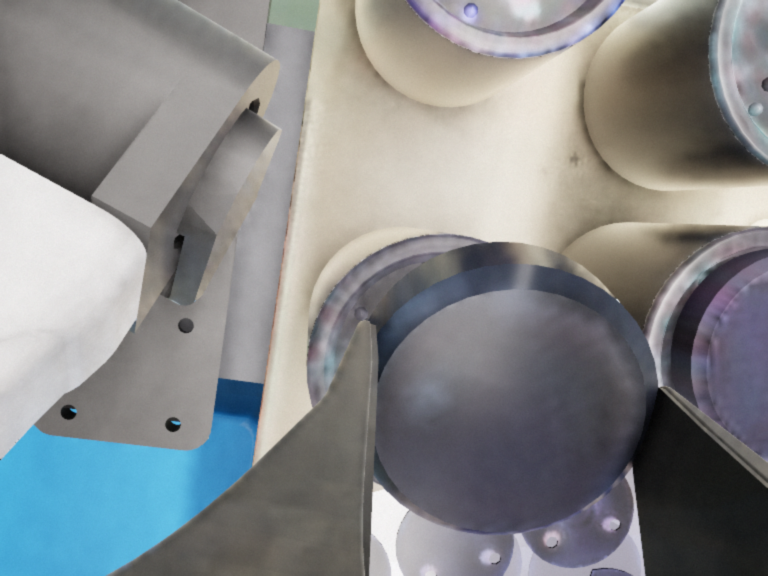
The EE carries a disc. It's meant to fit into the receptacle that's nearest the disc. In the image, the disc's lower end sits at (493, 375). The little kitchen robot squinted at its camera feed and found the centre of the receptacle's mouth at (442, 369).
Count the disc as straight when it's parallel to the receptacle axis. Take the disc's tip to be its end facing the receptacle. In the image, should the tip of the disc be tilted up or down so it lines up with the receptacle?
down
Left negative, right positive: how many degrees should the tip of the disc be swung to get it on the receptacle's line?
-4.4°
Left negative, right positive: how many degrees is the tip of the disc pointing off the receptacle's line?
4.4°
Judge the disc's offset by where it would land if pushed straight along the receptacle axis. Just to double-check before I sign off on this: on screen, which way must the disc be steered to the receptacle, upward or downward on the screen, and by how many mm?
Downward, 7.8 mm
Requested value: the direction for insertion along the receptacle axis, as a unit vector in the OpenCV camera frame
[-0.10, -0.11, 0.99]
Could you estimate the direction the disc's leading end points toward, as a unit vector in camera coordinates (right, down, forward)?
[-0.02, -0.34, 0.94]
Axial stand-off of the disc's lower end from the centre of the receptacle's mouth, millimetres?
41.7 mm
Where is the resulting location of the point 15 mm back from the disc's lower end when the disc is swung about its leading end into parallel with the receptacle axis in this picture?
(513, 393)
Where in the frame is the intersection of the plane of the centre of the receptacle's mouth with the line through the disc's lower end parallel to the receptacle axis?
(454, 340)
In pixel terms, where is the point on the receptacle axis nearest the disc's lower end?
(477, 412)
